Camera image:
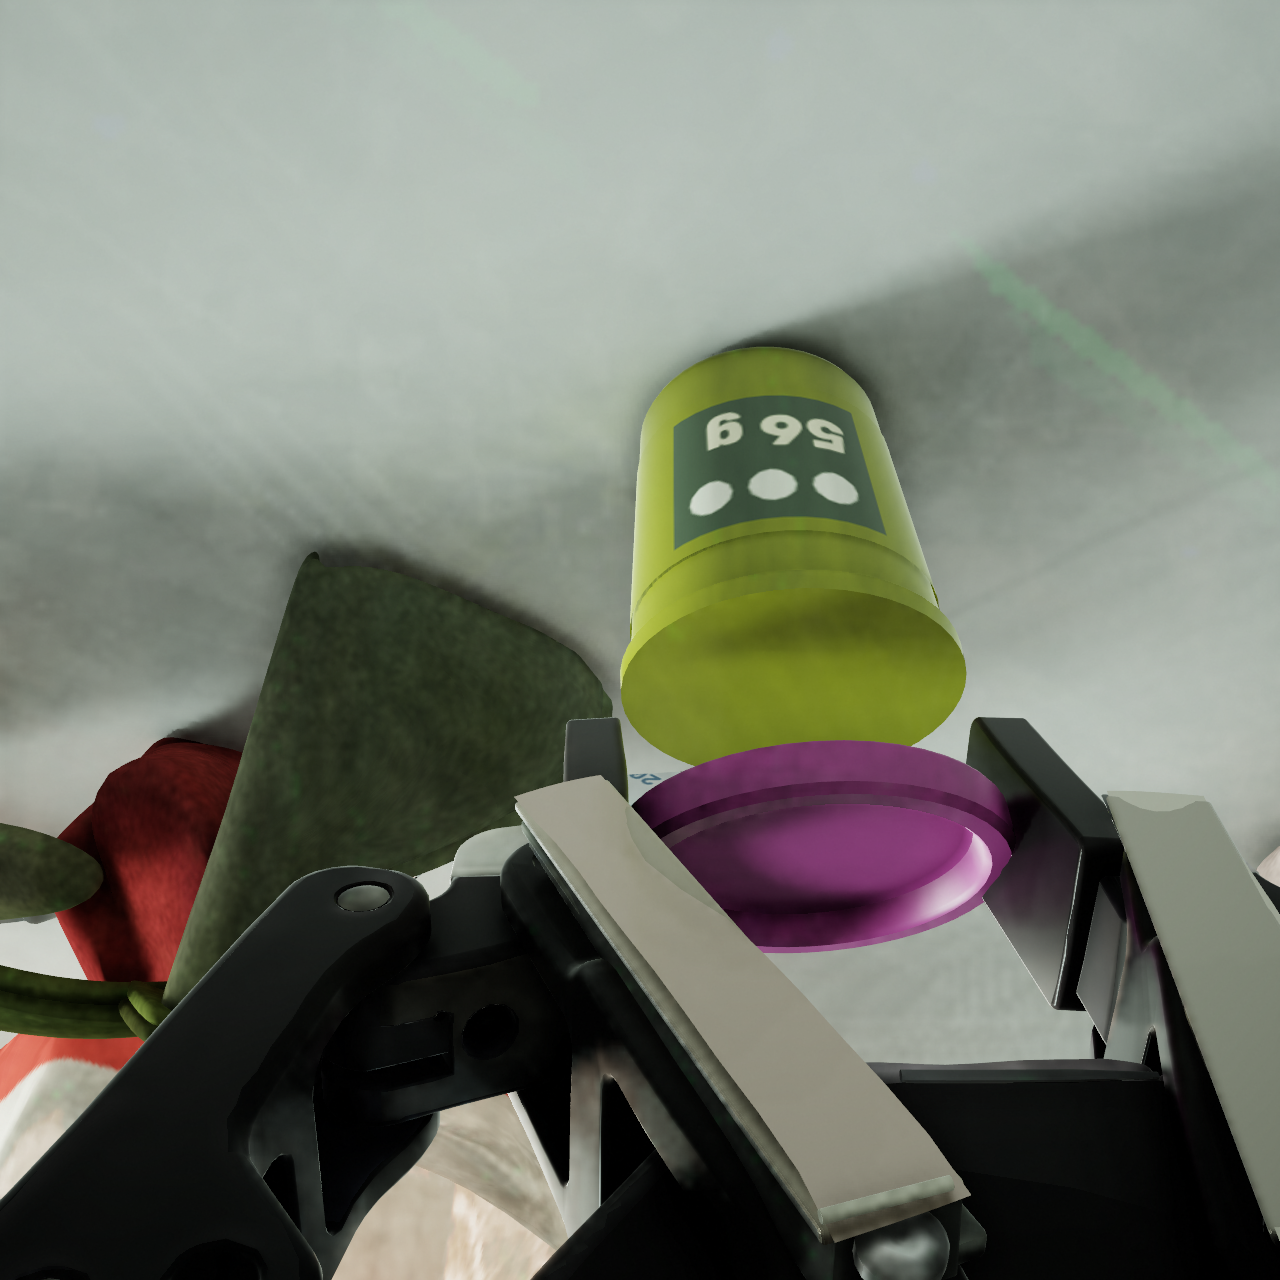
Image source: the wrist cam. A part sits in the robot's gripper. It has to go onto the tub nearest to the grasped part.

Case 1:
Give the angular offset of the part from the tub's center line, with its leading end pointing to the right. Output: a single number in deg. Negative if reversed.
-1
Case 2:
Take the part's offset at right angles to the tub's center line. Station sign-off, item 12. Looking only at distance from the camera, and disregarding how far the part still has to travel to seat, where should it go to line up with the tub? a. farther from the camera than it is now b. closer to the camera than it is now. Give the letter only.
b
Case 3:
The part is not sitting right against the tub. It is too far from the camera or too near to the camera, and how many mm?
Too far from the camera, by 2.2 mm.
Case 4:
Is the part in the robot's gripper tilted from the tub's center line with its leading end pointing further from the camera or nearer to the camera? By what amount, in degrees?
1 degree nearer
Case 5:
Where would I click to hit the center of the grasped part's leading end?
(808, 836)
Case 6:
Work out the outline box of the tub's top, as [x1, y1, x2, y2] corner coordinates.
[620, 588, 966, 777]
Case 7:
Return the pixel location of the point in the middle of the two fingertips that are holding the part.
(791, 773)
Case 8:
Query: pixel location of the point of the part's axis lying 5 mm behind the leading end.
(812, 873)
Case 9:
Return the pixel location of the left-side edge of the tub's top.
(620, 707)
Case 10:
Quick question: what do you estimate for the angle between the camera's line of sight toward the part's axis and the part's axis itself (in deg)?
65
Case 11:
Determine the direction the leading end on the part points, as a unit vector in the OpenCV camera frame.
[-0.03, -0.82, 0.56]
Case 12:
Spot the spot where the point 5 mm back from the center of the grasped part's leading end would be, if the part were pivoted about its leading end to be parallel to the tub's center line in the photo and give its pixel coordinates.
(811, 872)
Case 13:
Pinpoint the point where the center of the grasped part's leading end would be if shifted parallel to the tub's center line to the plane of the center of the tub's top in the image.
(796, 702)
